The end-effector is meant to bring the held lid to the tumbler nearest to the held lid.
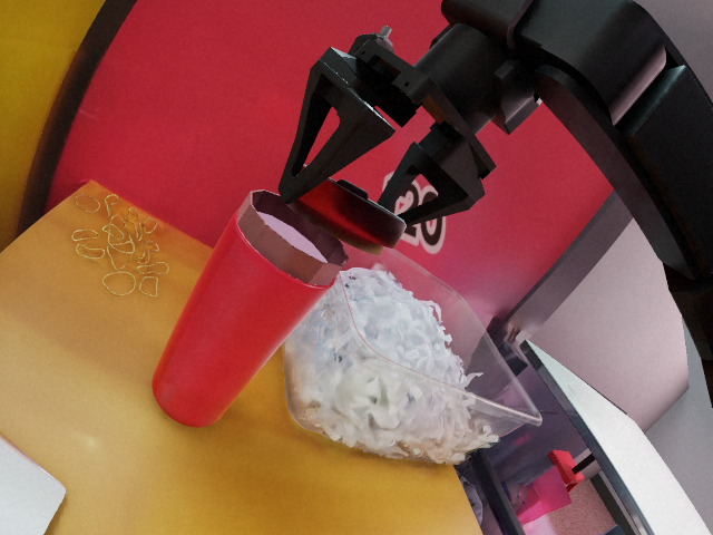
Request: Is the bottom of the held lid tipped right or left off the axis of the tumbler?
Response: Right
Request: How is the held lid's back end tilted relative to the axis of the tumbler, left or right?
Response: Left
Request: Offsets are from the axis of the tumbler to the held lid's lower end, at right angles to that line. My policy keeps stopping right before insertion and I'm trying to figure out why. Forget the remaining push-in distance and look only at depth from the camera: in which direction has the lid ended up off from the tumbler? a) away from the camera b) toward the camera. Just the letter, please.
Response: a
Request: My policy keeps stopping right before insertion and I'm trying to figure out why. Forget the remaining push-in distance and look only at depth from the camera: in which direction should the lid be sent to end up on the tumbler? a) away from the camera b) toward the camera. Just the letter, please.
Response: b
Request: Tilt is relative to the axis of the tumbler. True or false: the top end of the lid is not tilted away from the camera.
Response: False
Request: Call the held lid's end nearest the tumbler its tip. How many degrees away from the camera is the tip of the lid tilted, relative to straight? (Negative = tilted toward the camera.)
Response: -8°
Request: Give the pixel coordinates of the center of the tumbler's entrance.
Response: (300, 225)
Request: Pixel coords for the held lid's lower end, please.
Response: (332, 226)
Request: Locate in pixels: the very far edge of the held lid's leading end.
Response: (335, 221)
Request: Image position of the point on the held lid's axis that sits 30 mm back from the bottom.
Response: (354, 187)
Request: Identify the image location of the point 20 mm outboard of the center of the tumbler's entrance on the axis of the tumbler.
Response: (318, 201)
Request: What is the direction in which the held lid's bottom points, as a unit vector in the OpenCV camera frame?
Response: [-0.49, 0.85, 0.19]
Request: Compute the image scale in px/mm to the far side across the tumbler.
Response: 0.5
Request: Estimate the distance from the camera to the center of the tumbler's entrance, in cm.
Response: 22.6 cm
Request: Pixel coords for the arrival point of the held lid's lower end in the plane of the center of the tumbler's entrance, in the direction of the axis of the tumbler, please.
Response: (324, 238)
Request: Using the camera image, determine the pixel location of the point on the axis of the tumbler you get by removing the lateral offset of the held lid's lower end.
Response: (308, 214)
